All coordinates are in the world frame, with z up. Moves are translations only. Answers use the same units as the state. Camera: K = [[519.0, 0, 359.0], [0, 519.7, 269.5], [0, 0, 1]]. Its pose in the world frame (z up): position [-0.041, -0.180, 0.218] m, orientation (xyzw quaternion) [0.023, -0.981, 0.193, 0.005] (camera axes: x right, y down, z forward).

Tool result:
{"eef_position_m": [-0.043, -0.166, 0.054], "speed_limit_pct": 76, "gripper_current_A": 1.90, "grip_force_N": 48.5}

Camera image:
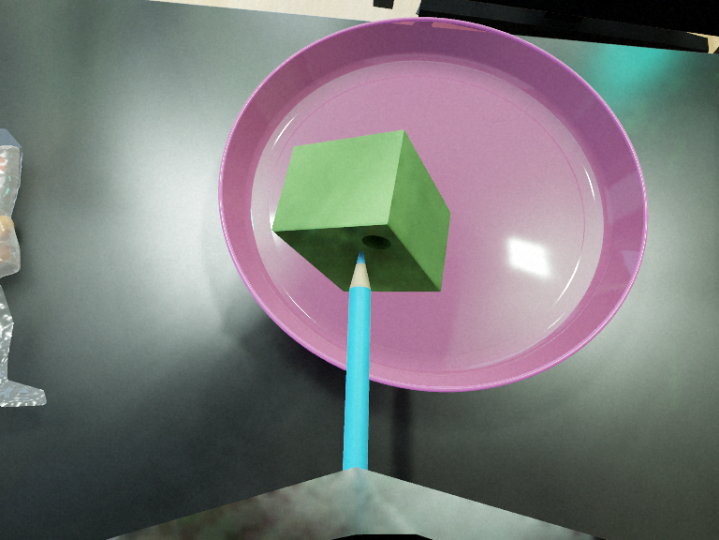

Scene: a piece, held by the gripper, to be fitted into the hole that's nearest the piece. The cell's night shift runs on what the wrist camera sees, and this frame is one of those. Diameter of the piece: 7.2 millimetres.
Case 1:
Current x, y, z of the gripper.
[-0.043, -0.166, 0.054]
